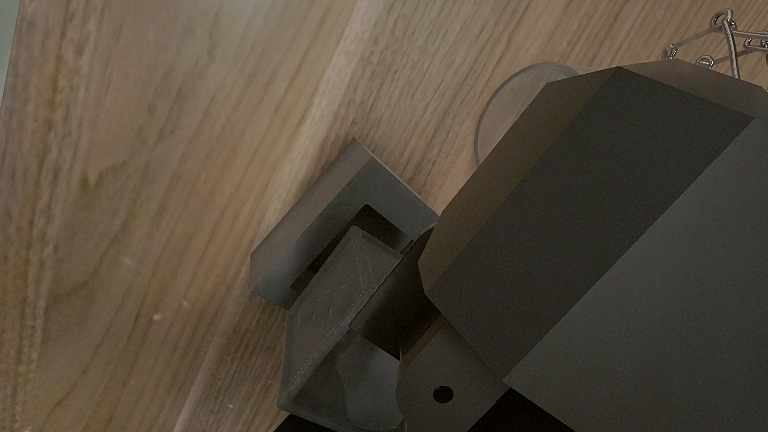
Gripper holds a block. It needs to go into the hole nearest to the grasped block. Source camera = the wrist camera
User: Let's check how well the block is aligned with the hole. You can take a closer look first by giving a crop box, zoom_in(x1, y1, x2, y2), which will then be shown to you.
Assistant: zoom_in(200, 140, 490, 430)
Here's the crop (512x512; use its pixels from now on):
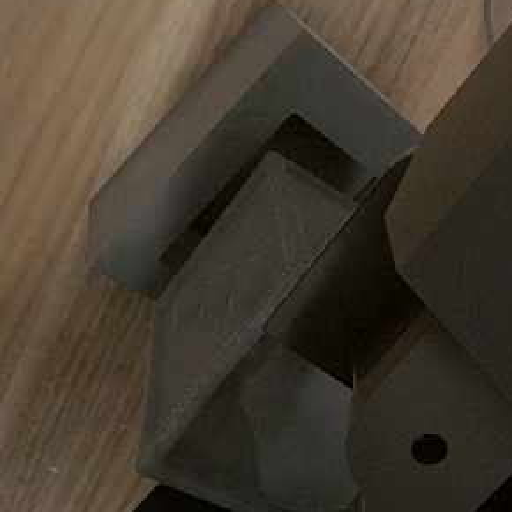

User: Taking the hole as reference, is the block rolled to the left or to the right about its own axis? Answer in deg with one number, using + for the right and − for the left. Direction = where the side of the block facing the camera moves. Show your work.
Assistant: Across its leading end, its midline runs from (235, 348) to (354, 199)
Matched to the hole, that would run from (227, 343) to (362, 205)
So it's rolled about 6° to the left
Final answer: -6

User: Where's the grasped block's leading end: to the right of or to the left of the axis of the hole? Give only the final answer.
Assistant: Left

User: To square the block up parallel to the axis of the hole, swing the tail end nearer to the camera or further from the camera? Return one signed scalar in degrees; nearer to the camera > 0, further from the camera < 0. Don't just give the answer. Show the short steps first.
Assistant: Leading end at (293, 276)
50 mm back along its center line: (326, 411)
If it were straight, that would be at (356, 423)
The difference has a component of 21.6 px nearer to the camera
At about 3.16 px/mm, that's 21.6 / 3.16 = 6.8 mm
Its tail end leans asin(6.8 / 50) = 8° that way, so its leading end points further from the camera
Final answer: -8

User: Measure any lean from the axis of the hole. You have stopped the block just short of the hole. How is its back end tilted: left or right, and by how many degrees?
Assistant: Left, 5°

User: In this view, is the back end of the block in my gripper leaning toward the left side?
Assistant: Yes

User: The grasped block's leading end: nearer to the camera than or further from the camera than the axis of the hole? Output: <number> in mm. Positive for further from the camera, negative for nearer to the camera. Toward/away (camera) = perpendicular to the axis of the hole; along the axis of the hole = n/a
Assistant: 1.9

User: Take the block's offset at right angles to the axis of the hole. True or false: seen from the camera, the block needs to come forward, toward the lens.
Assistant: True

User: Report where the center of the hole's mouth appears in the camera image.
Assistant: (296, 235)

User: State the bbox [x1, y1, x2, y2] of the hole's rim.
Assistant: [156, 110, 421, 338]

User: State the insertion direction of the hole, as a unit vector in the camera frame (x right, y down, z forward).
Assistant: [-0.30, -0.43, 0.85]

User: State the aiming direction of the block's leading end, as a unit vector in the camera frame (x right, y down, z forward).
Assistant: [-0.18, -0.35, 0.92]

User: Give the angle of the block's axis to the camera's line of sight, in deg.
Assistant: 34 degrees

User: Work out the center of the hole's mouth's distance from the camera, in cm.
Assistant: 19.3 cm

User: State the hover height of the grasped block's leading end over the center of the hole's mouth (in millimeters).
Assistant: 13.4 mm

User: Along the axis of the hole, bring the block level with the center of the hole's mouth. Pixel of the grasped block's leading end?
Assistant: (281, 247)
